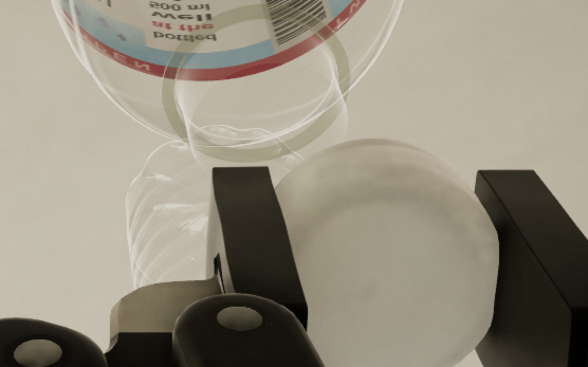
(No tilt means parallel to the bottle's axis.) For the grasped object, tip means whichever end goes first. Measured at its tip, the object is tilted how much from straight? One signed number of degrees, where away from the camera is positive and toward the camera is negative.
+20°

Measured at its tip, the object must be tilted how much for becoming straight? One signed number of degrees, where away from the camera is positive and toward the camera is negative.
-20°

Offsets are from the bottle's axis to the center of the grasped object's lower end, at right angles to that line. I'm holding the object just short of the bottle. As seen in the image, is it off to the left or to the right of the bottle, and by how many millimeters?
To the right, 7.7 mm
